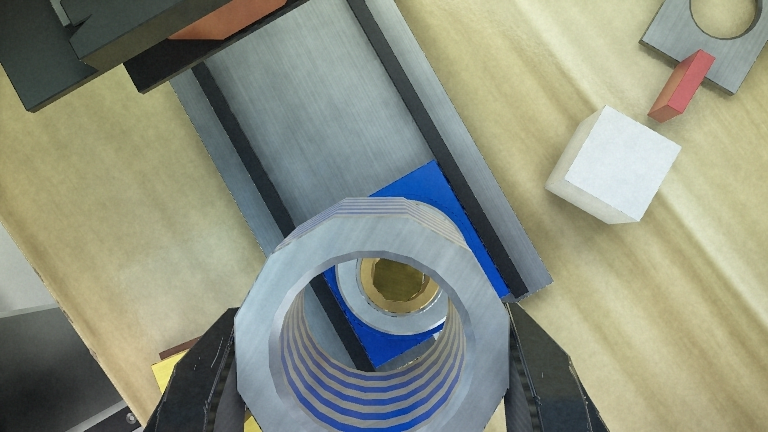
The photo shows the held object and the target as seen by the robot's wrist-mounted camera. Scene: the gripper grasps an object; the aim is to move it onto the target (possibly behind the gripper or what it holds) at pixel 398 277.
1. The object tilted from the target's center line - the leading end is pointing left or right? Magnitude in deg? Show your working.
Leading end at (375,300)
30 mm back along its center line: (373,333)
If it were straight, that would be at (368,312)
The difference has a component of 5.1 px right
At about 5.41 px/mm, that's 5.1 / 5.41 = 0.9 mm
Its back end leans asin(0.9 / 30) = 2° that way, so its leading end points left
=> Left, 2 degrees

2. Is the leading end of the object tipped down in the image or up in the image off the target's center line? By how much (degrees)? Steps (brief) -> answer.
Leading end at (375,300)
30 mm back along its center line: (373,333)
If it were straight, that would be at (368,312)
The difference has a component of 20.3 px down in the image
At about 5.44 px/mm, that's 20.3 / 5.44 = 3.7 mm
Its back end leans asin(3.7 / 30) = 7° that way, so its leading end points up in the image
=> Up, 7 degrees

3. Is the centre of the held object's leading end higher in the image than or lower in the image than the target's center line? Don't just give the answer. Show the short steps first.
Leading end at (375,300), target at (398,277)
Gap along the axis ≈ 5.8 mm
Pushed straight on, it lands at (377,298)
Its miss has a component of 21.9 px down in the image
Scale that way ≈ 4.38 px/mm
Offset = 21.9 / 4.38 = 5.0 mm
=> Lower
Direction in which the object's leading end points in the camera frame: [0.00, -0.09, 1.00]
